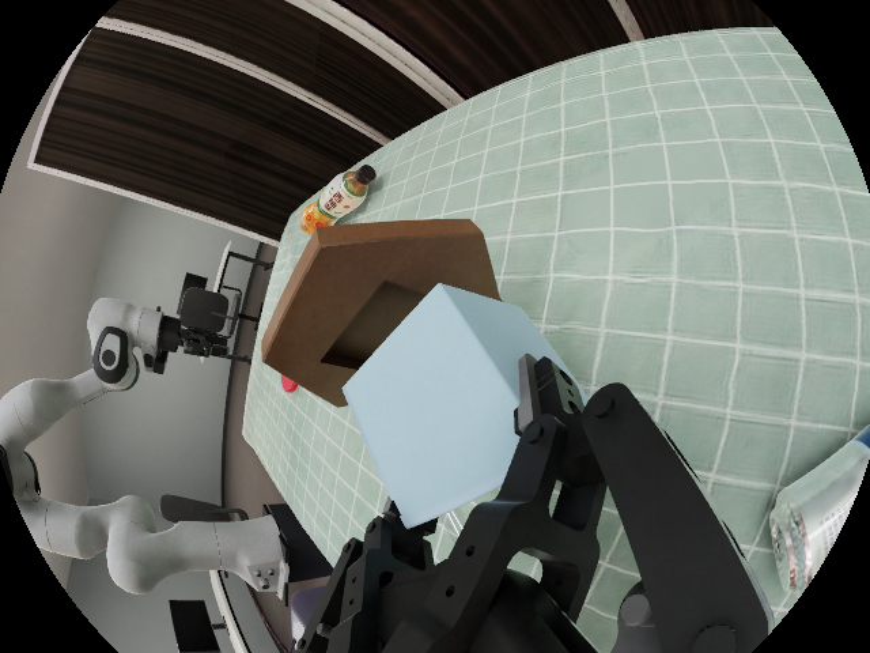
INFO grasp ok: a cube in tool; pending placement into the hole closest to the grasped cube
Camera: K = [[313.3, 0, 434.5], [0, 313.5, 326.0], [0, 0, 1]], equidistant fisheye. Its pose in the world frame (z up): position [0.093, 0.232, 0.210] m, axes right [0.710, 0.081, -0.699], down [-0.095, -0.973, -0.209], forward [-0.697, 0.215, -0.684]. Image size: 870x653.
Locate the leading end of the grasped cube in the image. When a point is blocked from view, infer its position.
(435, 347)
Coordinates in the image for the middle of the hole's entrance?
(395, 338)
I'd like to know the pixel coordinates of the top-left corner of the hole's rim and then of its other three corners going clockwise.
(377, 276), (471, 311), (408, 378), (318, 366)
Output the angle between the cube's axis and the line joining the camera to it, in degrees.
65°
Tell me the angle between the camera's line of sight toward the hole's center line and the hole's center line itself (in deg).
52°
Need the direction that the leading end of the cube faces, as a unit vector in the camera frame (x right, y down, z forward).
[-0.45, -0.75, 0.48]
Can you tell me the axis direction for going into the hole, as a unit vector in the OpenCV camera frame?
[-0.37, -0.71, 0.60]
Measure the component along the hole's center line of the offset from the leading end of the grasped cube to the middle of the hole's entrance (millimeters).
36 mm
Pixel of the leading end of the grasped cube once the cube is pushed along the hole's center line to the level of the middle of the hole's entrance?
(410, 297)
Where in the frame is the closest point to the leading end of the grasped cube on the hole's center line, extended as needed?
(415, 386)
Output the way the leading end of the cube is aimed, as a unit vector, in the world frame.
[-0.59, 0.80, 0.15]
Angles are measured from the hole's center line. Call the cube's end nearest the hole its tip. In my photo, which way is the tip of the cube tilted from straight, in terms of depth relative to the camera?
Toward the camera
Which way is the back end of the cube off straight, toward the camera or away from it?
Away from the camera, by 8°.
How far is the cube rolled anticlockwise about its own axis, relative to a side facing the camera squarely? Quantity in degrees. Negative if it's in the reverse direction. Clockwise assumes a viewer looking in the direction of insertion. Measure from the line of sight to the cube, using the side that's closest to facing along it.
33
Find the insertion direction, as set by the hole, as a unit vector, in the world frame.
[-0.61, 0.79, 0.00]
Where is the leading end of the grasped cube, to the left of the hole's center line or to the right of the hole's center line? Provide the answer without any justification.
Right
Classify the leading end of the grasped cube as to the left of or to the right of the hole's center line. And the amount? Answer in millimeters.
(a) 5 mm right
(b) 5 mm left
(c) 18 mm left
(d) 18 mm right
d
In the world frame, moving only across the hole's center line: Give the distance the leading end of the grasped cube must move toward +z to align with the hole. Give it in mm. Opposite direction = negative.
-11
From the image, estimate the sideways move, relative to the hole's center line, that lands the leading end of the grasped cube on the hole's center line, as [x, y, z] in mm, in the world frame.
[-24.0, -18.7, -10.8]
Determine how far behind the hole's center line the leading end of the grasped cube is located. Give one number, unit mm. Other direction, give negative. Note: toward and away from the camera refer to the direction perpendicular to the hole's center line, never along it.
-27
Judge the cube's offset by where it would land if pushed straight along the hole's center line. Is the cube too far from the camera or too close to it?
Too close to the camera, by 27 mm.
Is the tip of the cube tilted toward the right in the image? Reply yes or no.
no
